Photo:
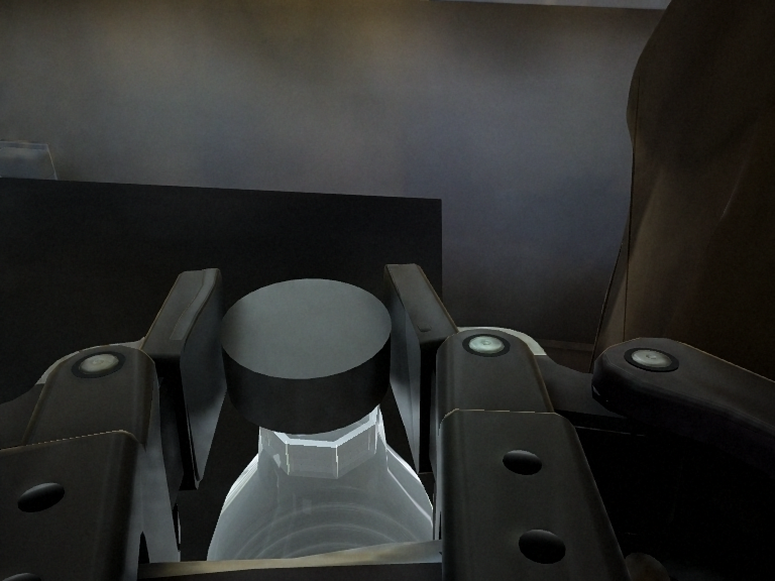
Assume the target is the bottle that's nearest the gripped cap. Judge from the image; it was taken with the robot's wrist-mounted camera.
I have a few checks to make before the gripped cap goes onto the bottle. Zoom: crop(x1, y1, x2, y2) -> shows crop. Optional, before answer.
crop(190, 250, 490, 550)
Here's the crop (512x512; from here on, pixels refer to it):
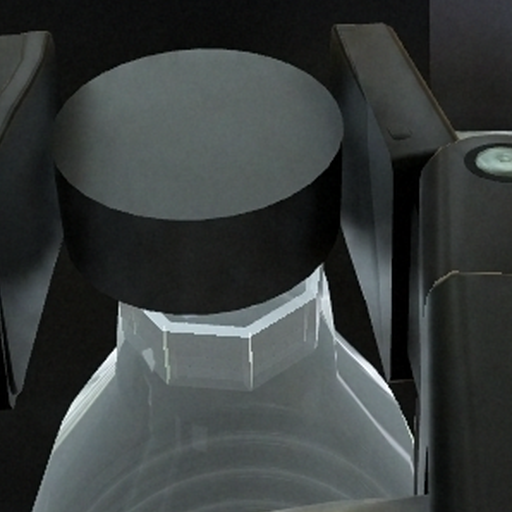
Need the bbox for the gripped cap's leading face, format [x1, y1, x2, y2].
[64, 134, 340, 315]
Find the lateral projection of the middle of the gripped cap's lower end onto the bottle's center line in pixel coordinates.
[219, 187]
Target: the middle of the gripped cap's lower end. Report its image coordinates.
[204, 215]
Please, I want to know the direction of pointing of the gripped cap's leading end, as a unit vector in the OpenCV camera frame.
[-0.02, 0.84, 0.54]
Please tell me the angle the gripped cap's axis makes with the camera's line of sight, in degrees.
49.9
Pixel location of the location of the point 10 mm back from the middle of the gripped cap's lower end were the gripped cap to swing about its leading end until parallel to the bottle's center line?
[199, 141]
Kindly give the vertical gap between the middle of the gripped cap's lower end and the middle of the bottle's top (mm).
11.0
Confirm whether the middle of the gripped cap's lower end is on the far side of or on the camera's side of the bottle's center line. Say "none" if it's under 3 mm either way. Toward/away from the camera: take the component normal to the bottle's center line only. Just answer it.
camera's side
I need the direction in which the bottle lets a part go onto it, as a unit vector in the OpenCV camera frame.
[-0.02, 0.83, 0.55]
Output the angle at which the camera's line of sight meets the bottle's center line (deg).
46.5
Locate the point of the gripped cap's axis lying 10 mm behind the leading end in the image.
[199, 140]
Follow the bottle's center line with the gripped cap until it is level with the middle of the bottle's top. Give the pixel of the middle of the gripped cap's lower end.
[208, 288]
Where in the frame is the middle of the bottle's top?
[222, 260]
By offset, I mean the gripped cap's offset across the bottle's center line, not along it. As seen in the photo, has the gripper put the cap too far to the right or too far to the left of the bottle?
It has put it too far to the left.
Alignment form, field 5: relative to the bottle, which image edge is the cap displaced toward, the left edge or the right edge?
Left edge
